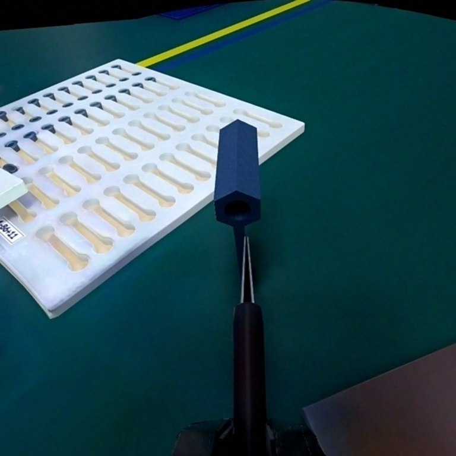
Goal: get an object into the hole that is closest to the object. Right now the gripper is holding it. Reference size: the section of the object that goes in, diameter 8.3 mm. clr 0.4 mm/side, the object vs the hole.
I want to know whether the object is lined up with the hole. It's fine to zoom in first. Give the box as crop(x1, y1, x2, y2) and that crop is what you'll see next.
crop(160, 160, 320, 320)
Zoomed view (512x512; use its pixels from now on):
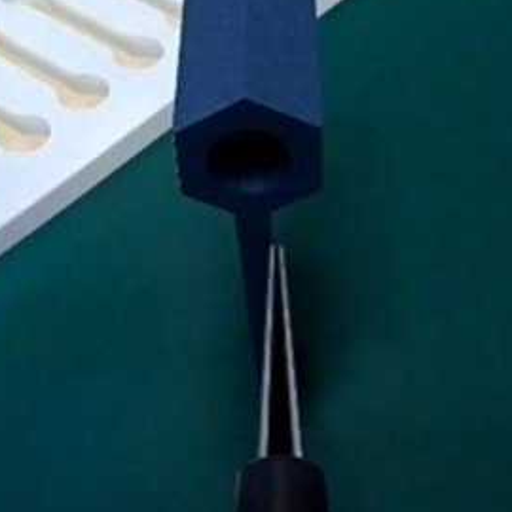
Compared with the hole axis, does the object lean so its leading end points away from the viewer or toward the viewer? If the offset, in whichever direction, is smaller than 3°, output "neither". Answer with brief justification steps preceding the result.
If it were straight, the object would be seen about 46° from end-on
It's seen about 65° from end-on
Its rear end leans 65 - 46 = 19° away from the viewer, so its leading end points toward the viewer
Answer: toward
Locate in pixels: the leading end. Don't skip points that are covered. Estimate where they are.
[277, 246]
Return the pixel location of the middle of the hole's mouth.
[249, 162]
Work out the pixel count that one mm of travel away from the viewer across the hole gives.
6.8
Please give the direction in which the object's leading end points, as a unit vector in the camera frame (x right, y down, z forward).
[0.01, -0.89, 0.45]
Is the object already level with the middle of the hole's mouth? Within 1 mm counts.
no
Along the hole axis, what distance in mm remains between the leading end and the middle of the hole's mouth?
13.2 mm
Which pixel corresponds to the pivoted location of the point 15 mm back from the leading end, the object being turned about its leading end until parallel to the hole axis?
[278, 365]
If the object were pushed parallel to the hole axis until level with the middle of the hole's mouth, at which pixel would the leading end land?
[276, 157]
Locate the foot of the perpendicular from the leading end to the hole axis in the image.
[247, 250]
